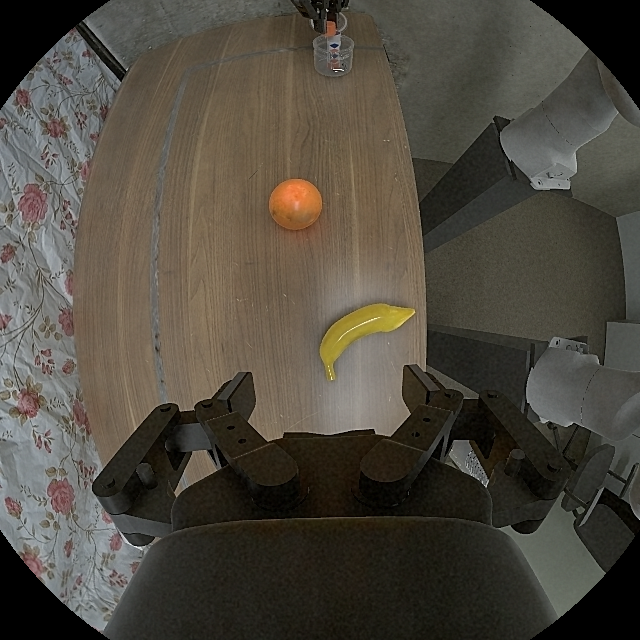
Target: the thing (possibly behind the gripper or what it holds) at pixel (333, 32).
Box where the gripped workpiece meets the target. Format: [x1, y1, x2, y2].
[270, 0, 370, 100]
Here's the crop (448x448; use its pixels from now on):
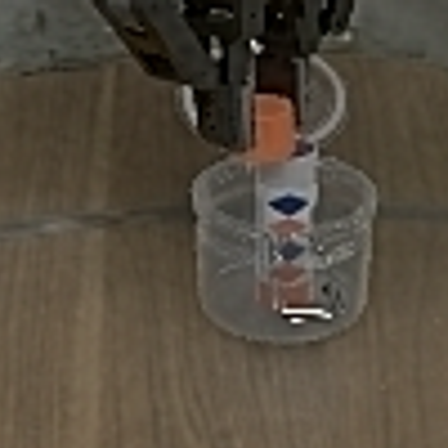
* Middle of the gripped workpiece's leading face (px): (261, 149)
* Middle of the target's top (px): (286, 146)
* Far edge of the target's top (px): (286, 134)
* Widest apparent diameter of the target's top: 60 px
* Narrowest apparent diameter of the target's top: 24 px
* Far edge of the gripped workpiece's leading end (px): (262, 136)
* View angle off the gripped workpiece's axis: 61.3°
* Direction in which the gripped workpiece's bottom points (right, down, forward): [0.07, -0.02, 1.00]
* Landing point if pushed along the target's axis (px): (261, 158)

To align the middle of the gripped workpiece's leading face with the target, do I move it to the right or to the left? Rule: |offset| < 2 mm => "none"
Right

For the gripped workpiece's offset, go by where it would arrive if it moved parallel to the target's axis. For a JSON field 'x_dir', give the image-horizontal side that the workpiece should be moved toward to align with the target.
right

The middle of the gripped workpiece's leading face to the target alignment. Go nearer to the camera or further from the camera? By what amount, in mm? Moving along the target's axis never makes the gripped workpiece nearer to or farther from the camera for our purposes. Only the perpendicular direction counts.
Can't tell exactly from this view: somewhere between 5.0 mm nearer and 14.0 mm further. I'd look again from closer, or from another side.
